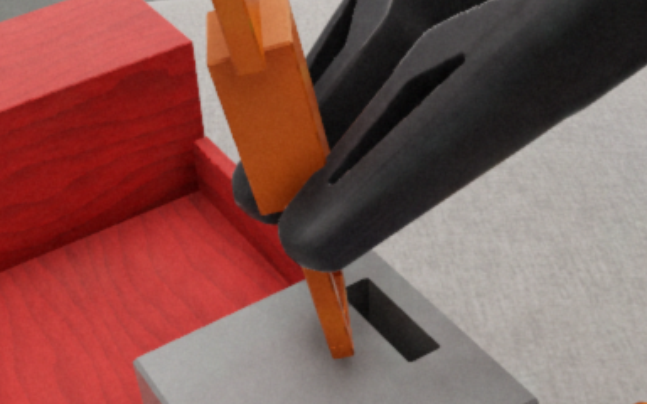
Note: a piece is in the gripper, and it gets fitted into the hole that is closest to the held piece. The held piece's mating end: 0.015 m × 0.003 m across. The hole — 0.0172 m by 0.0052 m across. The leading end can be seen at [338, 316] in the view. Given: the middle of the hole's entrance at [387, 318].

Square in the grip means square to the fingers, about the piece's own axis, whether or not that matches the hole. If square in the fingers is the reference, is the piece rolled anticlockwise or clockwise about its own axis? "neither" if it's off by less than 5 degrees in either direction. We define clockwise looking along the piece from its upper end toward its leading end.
Clockwise
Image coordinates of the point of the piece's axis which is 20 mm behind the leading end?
[306, 213]
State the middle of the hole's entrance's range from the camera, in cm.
14.0 cm
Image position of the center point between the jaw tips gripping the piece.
[262, 193]
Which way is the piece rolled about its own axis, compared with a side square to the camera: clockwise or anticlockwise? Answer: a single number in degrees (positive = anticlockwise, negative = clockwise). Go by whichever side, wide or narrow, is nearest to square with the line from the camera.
-7.7
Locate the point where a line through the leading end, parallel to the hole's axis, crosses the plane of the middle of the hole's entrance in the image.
[339, 325]
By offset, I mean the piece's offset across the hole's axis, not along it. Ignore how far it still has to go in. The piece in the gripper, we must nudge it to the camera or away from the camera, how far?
Away from the camera, 1.2 mm.
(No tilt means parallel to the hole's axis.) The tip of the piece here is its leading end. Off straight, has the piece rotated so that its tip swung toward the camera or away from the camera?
Away from the camera
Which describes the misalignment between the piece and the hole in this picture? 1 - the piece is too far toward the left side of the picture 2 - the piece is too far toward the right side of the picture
1
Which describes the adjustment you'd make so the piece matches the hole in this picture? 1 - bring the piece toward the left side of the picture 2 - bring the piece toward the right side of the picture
2
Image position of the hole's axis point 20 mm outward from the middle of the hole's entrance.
[387, 204]
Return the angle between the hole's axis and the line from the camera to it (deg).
45.4
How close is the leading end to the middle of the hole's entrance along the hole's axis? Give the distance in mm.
1.7 mm
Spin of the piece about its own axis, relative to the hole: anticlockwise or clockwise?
Clockwise
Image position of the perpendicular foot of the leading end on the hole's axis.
[387, 309]
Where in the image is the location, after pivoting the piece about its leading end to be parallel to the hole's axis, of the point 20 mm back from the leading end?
[333, 201]
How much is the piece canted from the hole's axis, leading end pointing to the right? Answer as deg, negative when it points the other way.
9.6
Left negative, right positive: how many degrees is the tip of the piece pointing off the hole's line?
9.6°
